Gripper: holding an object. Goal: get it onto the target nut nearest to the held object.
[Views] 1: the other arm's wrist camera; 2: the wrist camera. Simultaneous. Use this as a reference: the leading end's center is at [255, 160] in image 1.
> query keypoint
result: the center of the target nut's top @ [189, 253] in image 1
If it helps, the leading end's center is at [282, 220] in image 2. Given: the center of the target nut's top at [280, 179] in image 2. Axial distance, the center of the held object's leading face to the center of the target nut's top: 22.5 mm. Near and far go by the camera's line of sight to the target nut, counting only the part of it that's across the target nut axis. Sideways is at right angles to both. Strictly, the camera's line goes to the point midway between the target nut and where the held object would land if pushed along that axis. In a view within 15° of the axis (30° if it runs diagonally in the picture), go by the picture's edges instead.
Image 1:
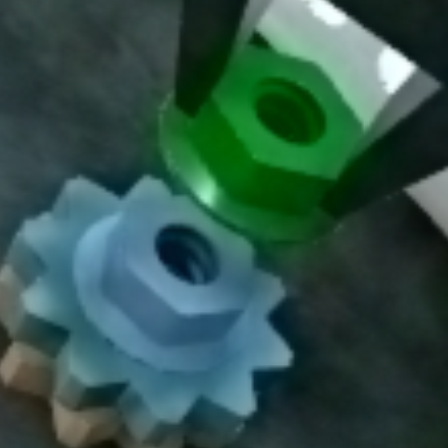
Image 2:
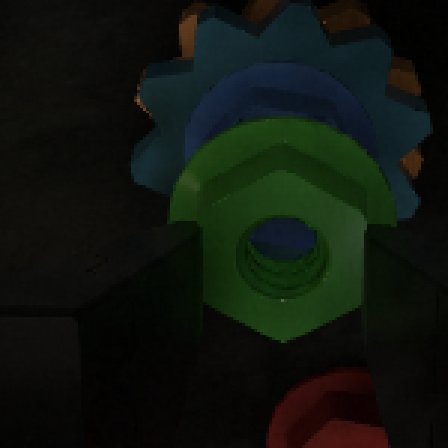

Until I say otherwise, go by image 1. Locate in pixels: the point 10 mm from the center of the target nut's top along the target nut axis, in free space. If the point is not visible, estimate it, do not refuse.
[214, 217]
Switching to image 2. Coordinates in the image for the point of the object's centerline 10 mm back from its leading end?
[282, 250]
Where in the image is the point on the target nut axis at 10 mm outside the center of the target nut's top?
[280, 204]
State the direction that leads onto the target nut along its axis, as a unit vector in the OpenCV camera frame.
[0.08, -0.25, 0.96]
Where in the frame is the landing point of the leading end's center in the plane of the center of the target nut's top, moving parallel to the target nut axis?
[281, 163]
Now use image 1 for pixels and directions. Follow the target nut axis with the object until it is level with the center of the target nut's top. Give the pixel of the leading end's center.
[196, 244]
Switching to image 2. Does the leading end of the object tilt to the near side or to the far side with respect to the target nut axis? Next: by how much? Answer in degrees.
1.2 degrees to the near side
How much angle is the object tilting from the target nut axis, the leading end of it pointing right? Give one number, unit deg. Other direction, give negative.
+0.7
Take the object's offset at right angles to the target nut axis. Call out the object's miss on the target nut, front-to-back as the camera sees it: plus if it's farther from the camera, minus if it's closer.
-2.9 mm
